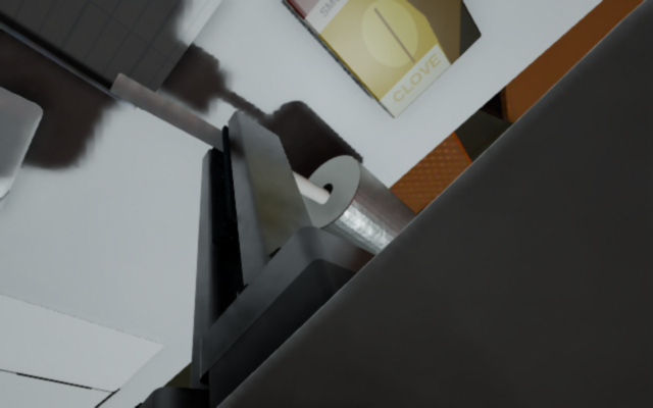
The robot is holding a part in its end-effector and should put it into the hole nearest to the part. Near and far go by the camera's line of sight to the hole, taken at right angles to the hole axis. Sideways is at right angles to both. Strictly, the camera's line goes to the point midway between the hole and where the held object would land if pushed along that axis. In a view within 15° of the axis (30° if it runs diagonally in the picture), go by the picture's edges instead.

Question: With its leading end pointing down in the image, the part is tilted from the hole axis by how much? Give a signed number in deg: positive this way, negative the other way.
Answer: -6
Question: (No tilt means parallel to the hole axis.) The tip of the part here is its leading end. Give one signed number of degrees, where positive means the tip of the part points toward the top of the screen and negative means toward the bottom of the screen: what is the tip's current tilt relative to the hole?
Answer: 6
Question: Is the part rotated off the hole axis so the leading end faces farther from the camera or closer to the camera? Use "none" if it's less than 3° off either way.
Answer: none
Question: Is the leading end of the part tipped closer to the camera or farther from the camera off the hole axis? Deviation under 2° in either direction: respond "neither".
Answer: neither
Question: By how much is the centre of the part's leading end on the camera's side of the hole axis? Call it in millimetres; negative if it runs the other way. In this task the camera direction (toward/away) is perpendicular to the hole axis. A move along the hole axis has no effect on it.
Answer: 9.9
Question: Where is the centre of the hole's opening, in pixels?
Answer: (326, 191)
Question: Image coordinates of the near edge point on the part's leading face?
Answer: (328, 200)
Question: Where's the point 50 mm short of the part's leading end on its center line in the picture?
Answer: (225, 143)
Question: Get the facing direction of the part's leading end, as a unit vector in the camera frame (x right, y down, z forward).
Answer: [0.73, 0.39, 0.55]
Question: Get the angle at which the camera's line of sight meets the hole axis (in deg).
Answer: 57°
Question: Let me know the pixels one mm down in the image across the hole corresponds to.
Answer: 2.1
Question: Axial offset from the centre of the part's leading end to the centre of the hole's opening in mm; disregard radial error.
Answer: 5.0 mm
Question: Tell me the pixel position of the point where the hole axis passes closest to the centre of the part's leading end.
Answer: (319, 185)
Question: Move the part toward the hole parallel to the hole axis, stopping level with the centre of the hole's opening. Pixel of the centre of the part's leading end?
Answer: (331, 203)
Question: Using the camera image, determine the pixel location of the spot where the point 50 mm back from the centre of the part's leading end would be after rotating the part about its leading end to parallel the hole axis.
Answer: (234, 130)
